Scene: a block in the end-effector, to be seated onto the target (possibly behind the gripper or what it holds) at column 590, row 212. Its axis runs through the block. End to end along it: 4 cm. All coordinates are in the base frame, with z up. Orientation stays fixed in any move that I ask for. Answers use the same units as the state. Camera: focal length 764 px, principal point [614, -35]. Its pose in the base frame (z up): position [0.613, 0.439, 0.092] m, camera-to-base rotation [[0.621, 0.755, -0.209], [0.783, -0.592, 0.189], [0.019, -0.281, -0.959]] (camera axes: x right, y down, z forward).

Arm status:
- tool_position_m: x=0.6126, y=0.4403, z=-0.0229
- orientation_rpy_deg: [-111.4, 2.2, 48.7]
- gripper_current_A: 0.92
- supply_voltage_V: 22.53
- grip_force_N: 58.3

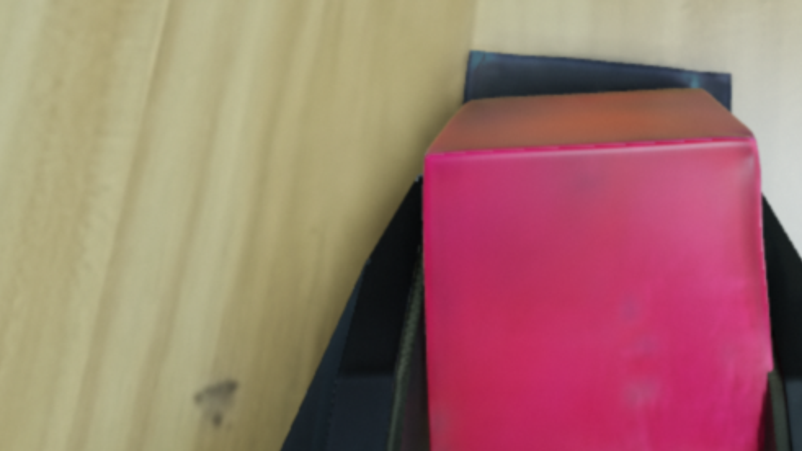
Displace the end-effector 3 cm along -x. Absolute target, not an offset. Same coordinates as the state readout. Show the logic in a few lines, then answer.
Now at x=0.6126, y=0.4403, z=-0.0229
Move by x=-0.0300, y=0.0000, z=0.0000
x: 0.6126 - 0.0300 = 0.5826
y: 0.4403 + 0.0000 = 0.4403
z: -0.0229 + 0.0000 = -0.0229
Answer: x=0.5826, y=0.4403, z=-0.0229

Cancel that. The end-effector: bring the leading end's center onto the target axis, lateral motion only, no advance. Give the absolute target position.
x=0.6124, y=0.4399, z=-0.0229
